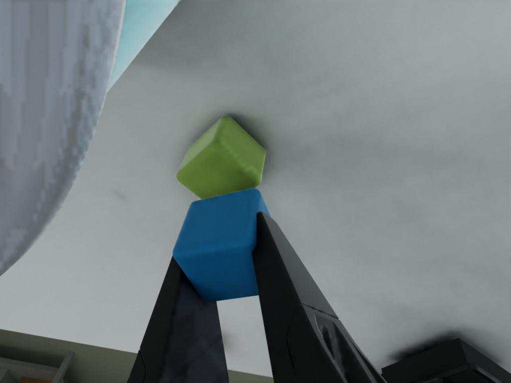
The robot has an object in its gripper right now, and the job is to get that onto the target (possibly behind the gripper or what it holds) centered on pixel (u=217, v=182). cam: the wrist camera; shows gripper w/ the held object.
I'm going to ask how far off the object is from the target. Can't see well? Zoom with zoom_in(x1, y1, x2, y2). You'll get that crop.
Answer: zoom_in(110, 90, 370, 350)
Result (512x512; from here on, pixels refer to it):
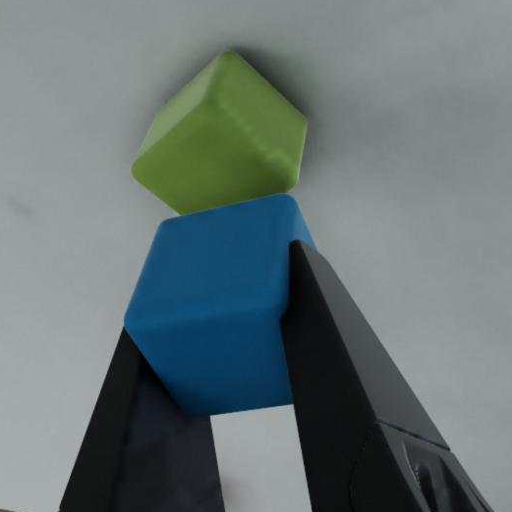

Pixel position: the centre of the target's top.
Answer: [211, 181]

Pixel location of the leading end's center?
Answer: [249, 253]

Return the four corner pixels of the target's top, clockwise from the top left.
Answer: [126, 176], [206, 105], [298, 187], [215, 247]

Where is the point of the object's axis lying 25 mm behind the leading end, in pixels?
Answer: [227, 359]

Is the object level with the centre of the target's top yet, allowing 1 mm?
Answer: no

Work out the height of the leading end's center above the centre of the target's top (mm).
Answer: 18.3 mm

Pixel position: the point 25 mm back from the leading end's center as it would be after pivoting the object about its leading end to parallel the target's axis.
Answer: [225, 359]

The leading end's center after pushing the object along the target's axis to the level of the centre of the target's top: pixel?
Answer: [263, 193]

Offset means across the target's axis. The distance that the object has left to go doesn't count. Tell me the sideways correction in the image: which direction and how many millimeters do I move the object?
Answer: Left, 10.8 mm

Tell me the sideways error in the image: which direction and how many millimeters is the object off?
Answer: Right, 10.8 mm

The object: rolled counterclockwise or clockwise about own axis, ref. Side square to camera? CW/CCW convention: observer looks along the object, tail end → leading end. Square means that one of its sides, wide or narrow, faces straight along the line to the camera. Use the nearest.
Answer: counterclockwise

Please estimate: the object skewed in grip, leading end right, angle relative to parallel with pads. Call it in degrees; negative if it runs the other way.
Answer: +1

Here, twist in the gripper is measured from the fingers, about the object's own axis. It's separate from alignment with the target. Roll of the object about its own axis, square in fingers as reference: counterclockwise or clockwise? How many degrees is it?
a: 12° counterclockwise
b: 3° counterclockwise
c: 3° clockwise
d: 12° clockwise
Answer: d

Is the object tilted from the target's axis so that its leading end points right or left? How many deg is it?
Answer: left, 1°

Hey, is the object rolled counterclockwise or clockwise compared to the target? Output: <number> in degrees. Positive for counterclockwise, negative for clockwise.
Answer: -25

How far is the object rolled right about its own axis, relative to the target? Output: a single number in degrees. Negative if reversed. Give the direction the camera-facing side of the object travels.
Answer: +25
